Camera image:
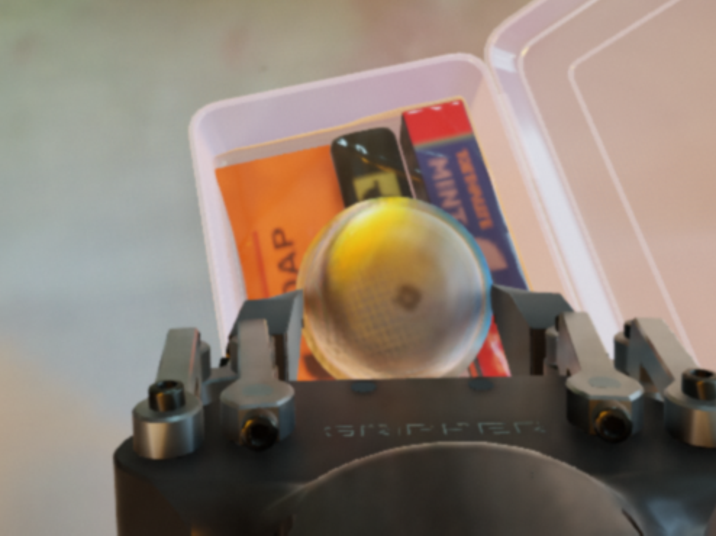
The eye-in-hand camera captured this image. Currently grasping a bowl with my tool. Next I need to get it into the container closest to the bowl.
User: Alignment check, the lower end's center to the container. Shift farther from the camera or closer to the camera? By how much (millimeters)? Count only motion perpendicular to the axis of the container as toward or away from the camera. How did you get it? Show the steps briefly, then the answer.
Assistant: Lower end at (394, 295), container at (393, 291)
Gap along the axis ≈ 11.0 mm
Pushed straight in, it lands at (392, 305)
Its miss has a component of 14.2 px closer to the camera
Scale that way ≈ 3.22 px/mm
Offset = 14.2 / 3.22 = 4.4 mm
So: 4.4 mm farther

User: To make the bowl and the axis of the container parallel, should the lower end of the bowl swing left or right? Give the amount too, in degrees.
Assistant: 3° right

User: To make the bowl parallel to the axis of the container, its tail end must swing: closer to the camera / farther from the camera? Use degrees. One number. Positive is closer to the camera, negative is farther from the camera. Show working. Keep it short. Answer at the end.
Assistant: Lower end at (394, 295)
20 mm back along its center line: (397, 296)
If it were straight, that would be at (397, 273)
The difference has a component of 21.2 px closer to the camera
At about 3.63 px/mm, that's 21.2 / 3.63 = 5.8 mm
Its tail end leans asin(5.8 / 20) = 17° that way, so its lower end points farther from the camera
So: -17
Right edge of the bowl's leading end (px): (492, 310)
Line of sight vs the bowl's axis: 3°
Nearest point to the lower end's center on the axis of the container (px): (394, 280)
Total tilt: 17°
